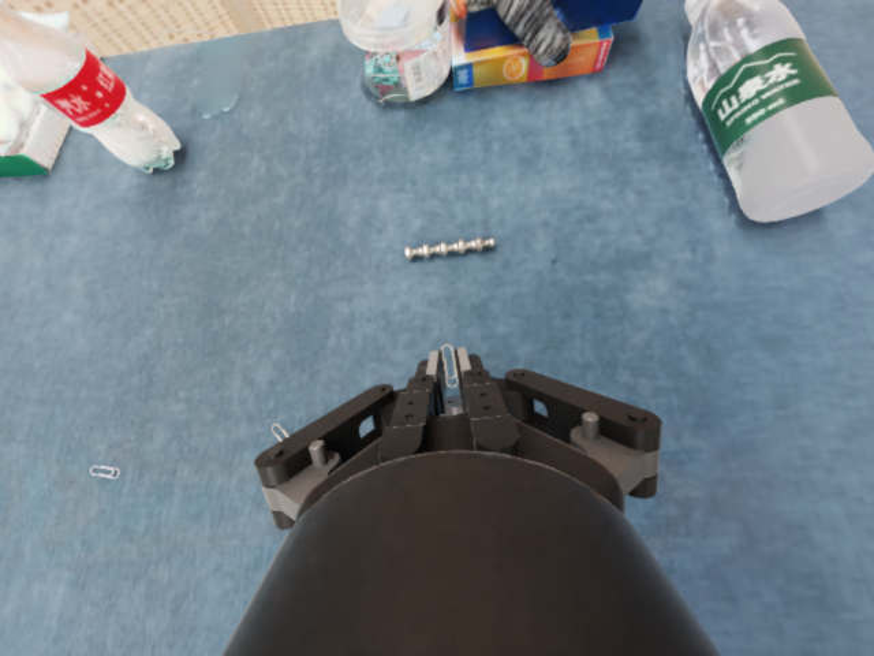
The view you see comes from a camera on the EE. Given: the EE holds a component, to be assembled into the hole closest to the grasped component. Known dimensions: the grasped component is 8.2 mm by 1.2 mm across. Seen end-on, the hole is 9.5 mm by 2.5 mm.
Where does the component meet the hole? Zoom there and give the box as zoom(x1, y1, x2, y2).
zoom(390, 290, 530, 430)
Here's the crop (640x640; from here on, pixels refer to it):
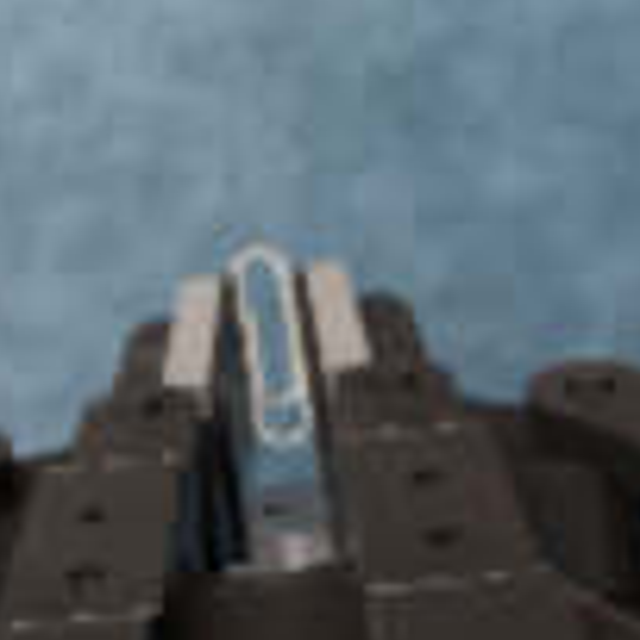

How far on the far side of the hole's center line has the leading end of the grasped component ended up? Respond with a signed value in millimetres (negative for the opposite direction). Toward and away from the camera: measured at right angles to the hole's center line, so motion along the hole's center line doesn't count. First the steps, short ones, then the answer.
Leading end at x=286, y=444, hole at x=297, y=506
Gap along the axis ≈ 8.1 mm
Pushed straight in, it lands at x=296, y=499
Its miss has a component of 7.1 px farther from the camera
Scale that way ≈ 3.04 px/mm
Offset = 7.1 / 3.04 = 2.3 mm
Answer: +2.3

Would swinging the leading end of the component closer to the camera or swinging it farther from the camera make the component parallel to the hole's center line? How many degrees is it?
Closer, 6 degrees

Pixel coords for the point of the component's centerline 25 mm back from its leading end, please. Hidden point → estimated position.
x=263, y=273

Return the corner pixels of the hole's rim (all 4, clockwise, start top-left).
x=261, y=508, x=331, y=497, x=332, y=505, x=261, y=515

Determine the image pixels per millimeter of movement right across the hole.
7.5

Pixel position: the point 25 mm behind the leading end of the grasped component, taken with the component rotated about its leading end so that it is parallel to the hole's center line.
x=256, y=267
